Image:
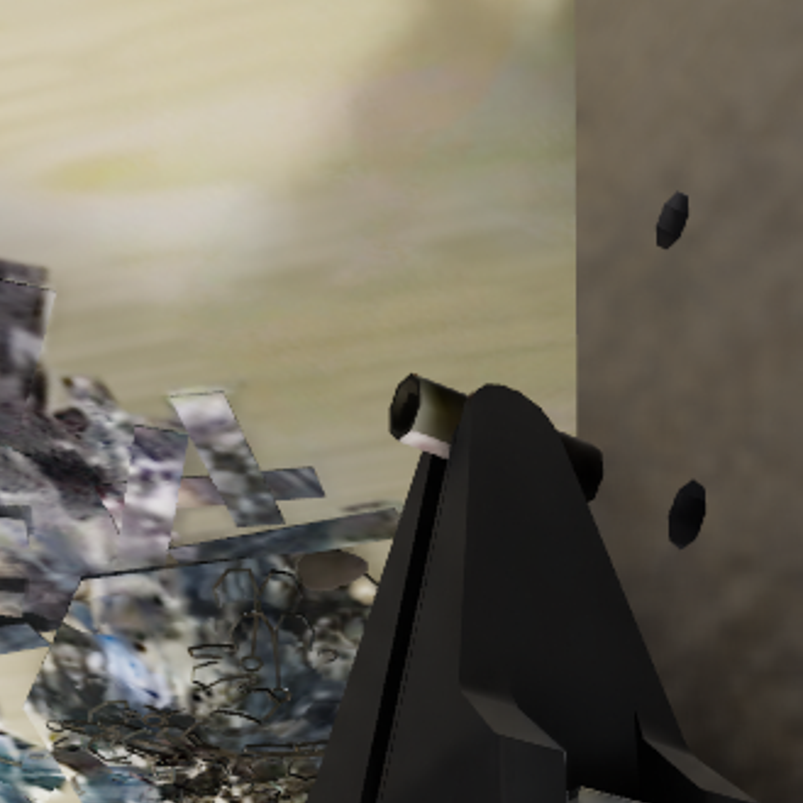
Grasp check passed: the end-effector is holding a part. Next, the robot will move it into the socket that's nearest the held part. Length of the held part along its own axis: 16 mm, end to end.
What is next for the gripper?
Swing the part's back end 5° farther from the camera, pivoting on its leading end. Shift the part 2.6 mm farther from the camera. Then push it straight in.
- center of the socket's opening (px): [686, 514]
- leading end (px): [586, 475]
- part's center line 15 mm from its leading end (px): [421, 413]
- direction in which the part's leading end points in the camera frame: [0.80, 0.32, 0.51]
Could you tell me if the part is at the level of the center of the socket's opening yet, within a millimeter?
no
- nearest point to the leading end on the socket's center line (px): [571, 469]
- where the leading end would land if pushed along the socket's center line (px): [702, 520]
